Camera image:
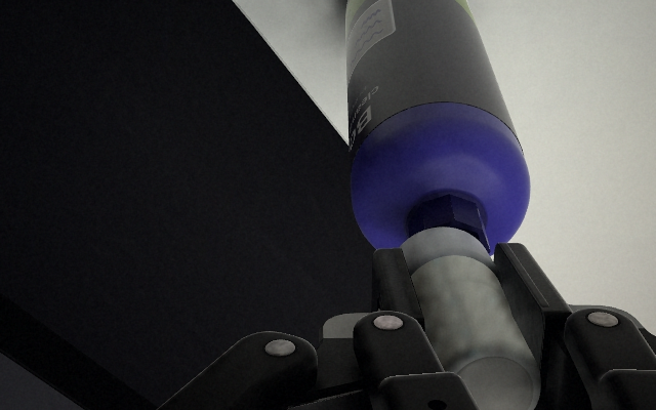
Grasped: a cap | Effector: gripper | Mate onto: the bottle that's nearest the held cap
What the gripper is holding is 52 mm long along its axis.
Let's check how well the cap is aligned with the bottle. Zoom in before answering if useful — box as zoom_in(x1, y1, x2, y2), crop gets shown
zoom_in(270, 100, 580, 410)
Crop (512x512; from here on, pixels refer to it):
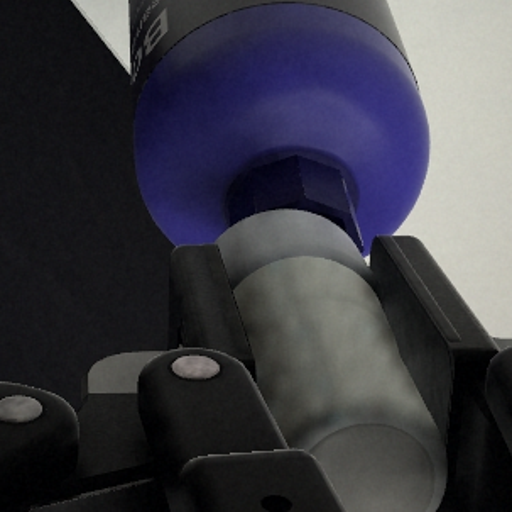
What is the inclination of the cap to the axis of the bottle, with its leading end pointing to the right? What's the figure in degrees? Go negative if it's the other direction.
-6
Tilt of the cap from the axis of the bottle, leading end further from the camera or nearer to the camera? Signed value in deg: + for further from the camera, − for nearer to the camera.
18
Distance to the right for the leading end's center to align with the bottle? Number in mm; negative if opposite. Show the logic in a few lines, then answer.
Leading end at (279, 288), bottle at (298, 249)
Gap along the axis ≈ 10.5 mm
Pushed straight on, it lands at (272, 242)
Its miss has a component of 25.0 px to the left
Scale that way ≈ 6.63 px/mm
Offset = 25.0 / 6.63 = 3.8 mm
Answer: 3.8
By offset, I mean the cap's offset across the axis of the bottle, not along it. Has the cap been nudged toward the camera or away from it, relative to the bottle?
Toward it
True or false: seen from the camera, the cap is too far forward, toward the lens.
True
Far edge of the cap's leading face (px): (296, 364)
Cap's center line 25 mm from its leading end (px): (314, 369)
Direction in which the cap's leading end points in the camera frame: [-0.03, -0.32, 0.95]
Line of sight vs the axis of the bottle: 41 degrees
